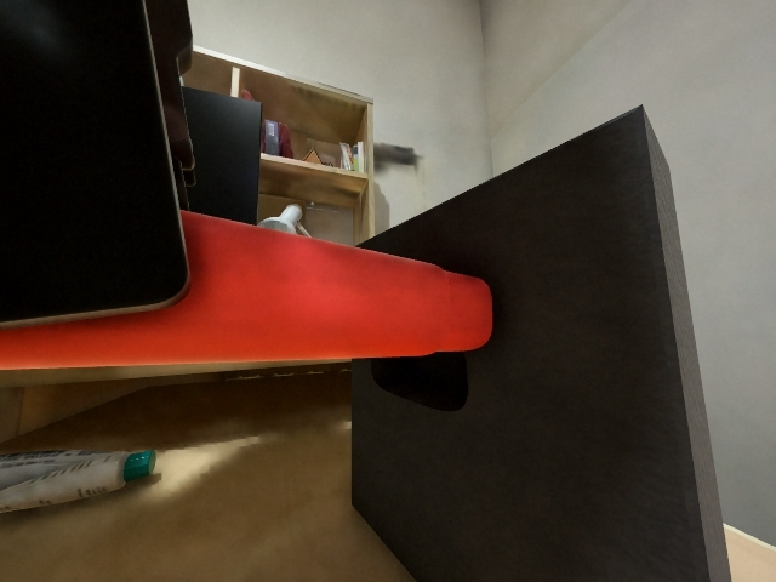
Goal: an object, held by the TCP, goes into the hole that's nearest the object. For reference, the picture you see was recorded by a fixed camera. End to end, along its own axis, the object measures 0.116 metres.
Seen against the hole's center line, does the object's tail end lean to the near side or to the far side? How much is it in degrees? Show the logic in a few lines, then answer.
Leading end at [427, 314]
30 mm back along its center line: [319, 305]
If it were straight, that would be at [322, 314]
The difference has a component of 3.1 px to the far side
At about 2.01 px/mm, that's 3.1 / 2.01 = 1.5 mm
Its tail end leans asin(1.5 / 30) = 3° that way, so its leading end points to the near side
So: far side, 3 deg

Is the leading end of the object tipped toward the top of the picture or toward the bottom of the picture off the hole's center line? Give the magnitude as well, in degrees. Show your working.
Leading end at [427, 314]
30 mm back along its center line: [319, 305]
If it were straight, that would be at [322, 314]
The difference has a component of 9.9 px toward the top of the picture
At about 4.8 px/mm, that's 9.9 / 4.8 = 2.1 mm
Its tail end leans asin(2.1 / 30) = 4° that way, so its leading end points toward the bottom of the picture
So: down, 4 deg

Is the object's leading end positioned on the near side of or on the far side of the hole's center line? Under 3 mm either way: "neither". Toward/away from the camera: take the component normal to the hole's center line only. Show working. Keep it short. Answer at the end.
Leading end at [427, 314], hole at [408, 366]
Gap along the axis ≈ 2.6 mm
Pushed straight in, it lands at [434, 314]
Its miss has a component of 31.3 px to the near side
Scale that way ≈ 2.36 px/mm
Offset = 31.3 / 2.36 = 13.3 mm
So: near side

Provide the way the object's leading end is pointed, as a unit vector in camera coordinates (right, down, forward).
[0.84, 0.11, 0.54]

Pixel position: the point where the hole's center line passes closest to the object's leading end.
[401, 367]
